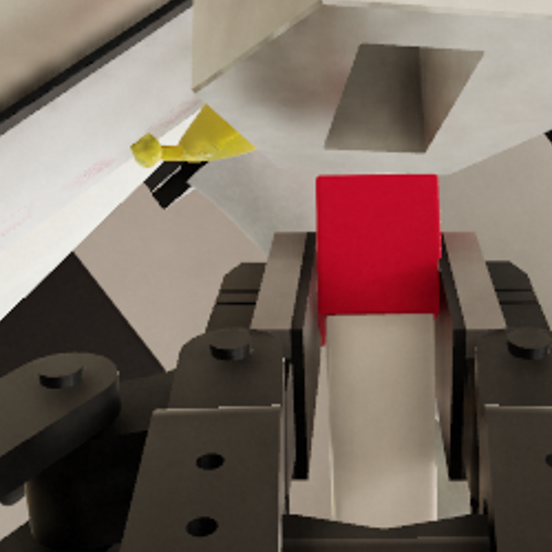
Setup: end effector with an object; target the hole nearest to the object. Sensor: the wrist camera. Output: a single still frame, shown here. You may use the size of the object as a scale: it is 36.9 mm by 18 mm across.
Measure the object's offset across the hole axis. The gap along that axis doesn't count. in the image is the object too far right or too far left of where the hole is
too far left
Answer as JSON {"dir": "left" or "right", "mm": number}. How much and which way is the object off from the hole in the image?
{"dir": "left", "mm": 5}
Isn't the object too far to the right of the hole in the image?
No
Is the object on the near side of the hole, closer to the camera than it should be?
No
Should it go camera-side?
Yes.
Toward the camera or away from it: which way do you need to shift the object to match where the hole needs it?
Toward
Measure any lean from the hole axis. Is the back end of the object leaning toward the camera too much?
No
